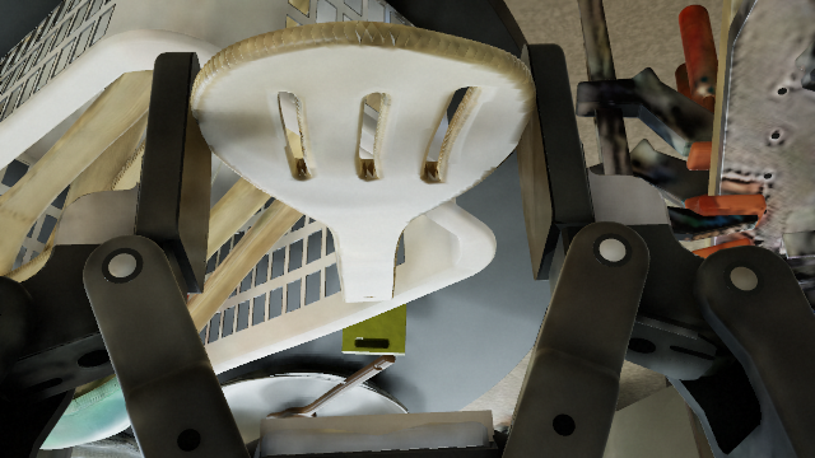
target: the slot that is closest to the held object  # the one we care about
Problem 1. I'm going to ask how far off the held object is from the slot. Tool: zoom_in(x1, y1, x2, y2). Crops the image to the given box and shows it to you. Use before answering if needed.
zoom_in(330, 260, 460, 390)
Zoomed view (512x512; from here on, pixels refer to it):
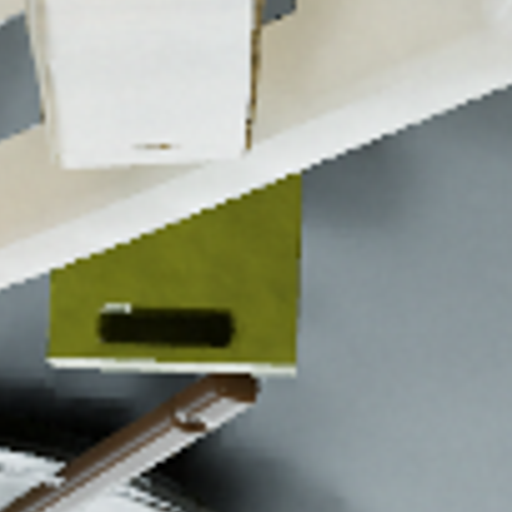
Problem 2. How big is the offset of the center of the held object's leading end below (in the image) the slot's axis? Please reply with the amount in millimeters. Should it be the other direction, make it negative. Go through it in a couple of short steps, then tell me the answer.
Leading end at (148, 139), slot at (165, 326)
Gap along the axis ≈ 220.0 mm
Pushed straight in, it lands at (180, 269)
Its miss has a component of 57.5 px up in the image
Scale that way ≈ 5.52 px/mm
Offset = 57.5 / 5.52 = 10.4 mm
So: -10.4
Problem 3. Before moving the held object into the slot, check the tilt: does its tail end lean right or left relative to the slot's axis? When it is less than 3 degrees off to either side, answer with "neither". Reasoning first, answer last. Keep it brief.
Leading end at (148, 139)
50 mm back along its center line: (153, 82)
If it were straight, that would be at (135, 88)
The difference has a component of 17.1 px right
At about 9.51 px/mm, that's 17.1 / 9.51 = 1.8 mm
Its tail end leans asin(1.8 / 50) = 2° that way, so its leading end points left
So: neither
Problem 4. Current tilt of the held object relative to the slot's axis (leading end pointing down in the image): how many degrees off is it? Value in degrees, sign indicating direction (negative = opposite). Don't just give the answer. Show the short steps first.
Leading end at (148, 139)
50 mm back along its center line: (153, 82)
If it were straight, that would be at (135, 88)
The difference has a component of 6.5 px up in the image
At about 9.36 px/mm, that's 6.5 / 9.36 = 0.7 mm
Its tail end leans asin(0.7 / 50) = 1° that way, so its leading end points down in the image
So: 1
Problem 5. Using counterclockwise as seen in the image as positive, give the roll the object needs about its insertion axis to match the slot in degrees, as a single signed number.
-5
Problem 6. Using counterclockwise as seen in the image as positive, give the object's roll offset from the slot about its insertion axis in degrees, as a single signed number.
5
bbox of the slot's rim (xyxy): [96, 304, 234, 348]
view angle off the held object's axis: 7 degrees
